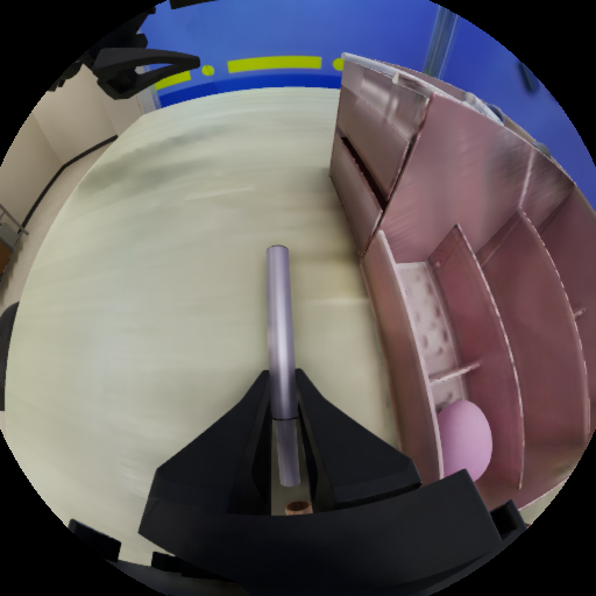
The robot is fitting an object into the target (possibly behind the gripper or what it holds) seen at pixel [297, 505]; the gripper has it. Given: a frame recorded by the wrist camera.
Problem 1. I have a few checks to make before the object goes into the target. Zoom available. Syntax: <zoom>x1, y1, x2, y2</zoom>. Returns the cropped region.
<zoom>230, 410, 350, 530</zoom>
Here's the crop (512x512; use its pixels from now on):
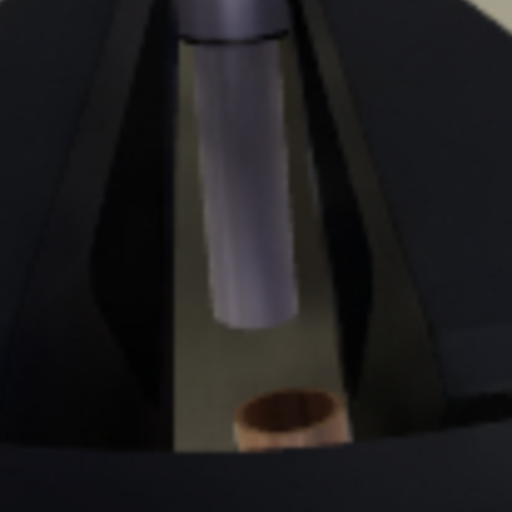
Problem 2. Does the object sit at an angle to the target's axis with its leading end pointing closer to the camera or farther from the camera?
Farther
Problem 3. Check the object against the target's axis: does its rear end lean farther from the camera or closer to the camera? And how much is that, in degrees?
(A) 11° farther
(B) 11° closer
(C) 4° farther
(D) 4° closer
D
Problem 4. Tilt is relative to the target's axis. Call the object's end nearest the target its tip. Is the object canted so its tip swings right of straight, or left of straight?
Left
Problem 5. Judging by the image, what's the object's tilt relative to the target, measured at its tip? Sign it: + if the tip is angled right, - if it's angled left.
-4°
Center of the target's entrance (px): (288, 410)
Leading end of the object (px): (255, 311)
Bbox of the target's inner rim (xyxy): [240, 390, 334, 432]
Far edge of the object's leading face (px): (253, 294)
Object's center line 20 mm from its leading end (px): (243, 169)
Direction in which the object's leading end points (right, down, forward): [0.07, 0.94, -0.34]
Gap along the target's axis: 0.014 m
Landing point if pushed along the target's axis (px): (271, 401)
